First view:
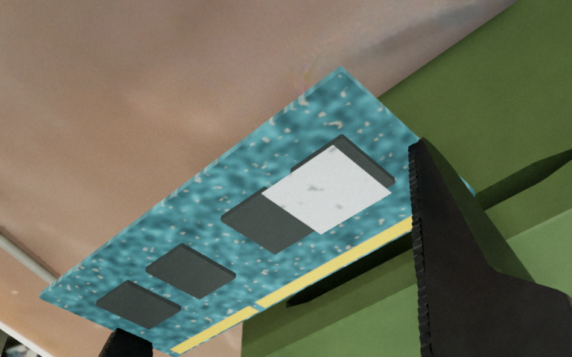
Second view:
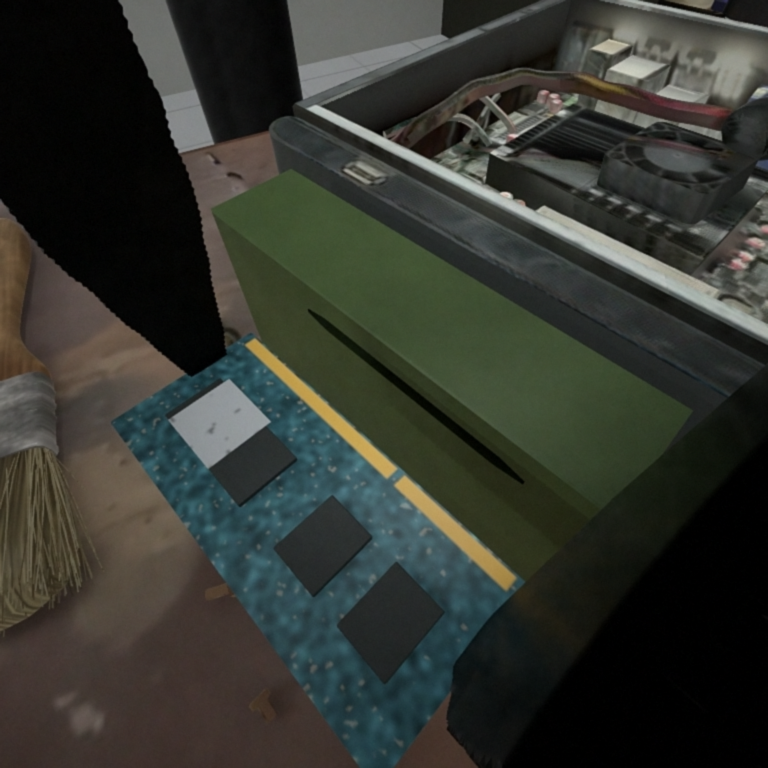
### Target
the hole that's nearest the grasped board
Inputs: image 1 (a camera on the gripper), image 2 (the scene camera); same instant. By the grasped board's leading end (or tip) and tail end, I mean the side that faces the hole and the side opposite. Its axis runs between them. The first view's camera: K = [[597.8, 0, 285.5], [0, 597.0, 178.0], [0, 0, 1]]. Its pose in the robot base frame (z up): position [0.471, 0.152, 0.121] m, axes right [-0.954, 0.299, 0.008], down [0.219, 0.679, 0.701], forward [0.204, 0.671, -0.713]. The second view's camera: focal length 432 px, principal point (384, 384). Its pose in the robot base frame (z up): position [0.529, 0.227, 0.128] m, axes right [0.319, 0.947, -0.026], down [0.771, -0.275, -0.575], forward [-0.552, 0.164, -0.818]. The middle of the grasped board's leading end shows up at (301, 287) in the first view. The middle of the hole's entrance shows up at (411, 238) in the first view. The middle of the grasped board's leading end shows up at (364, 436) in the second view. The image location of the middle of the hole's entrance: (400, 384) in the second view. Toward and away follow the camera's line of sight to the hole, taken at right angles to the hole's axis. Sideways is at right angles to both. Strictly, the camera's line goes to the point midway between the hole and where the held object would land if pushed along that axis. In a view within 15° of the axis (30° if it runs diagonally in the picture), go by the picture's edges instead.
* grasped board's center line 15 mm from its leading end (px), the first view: (237, 248)
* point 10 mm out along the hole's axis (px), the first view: (381, 214)
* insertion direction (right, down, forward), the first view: [0.69, 0.51, 0.51]
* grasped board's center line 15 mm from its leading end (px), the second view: (296, 495)
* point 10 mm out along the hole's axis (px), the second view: (369, 410)
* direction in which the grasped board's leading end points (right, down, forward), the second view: [0.71, -0.58, 0.40]
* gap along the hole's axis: 2.09 cm
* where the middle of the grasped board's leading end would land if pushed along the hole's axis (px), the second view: (443, 368)
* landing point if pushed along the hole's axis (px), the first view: (376, 333)
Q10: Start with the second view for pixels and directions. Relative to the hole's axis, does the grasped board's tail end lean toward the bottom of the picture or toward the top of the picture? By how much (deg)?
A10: 0°
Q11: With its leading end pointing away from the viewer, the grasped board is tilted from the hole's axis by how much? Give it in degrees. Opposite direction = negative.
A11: +1
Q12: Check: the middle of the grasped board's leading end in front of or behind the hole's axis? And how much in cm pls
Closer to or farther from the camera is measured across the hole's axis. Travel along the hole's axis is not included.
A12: in front, 1.99 cm
